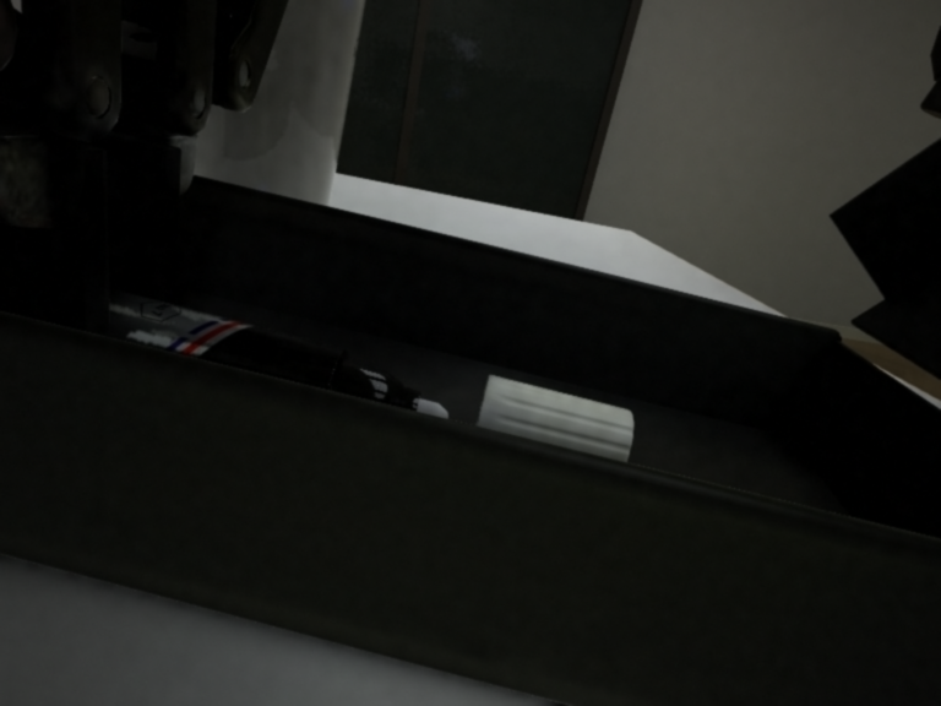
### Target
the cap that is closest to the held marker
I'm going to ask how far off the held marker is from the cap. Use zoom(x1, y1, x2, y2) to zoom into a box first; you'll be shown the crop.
zoom(330, 290, 580, 540)
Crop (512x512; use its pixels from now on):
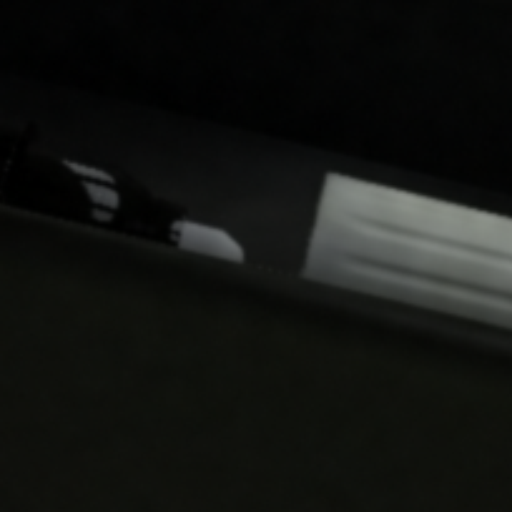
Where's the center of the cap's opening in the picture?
[308, 242]
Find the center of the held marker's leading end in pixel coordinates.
[244, 260]
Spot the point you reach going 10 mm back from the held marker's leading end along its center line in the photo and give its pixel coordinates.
[136, 232]
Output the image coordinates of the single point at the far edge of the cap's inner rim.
[307, 243]
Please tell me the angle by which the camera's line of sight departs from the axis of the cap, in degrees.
90
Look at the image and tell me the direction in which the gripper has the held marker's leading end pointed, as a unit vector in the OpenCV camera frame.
[0.97, 0.25, 0.04]
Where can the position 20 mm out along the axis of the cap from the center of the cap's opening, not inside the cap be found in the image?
[100, 191]
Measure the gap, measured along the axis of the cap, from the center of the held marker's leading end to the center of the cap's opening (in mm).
5.2
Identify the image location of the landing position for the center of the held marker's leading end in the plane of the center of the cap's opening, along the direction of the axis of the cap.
[300, 274]
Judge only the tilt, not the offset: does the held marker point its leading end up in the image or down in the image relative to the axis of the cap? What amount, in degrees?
0°
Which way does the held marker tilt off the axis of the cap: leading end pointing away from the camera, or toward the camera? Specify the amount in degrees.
4° away
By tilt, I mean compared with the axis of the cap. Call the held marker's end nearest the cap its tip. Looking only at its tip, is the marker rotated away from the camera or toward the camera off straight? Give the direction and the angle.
Away from the camera, 4°
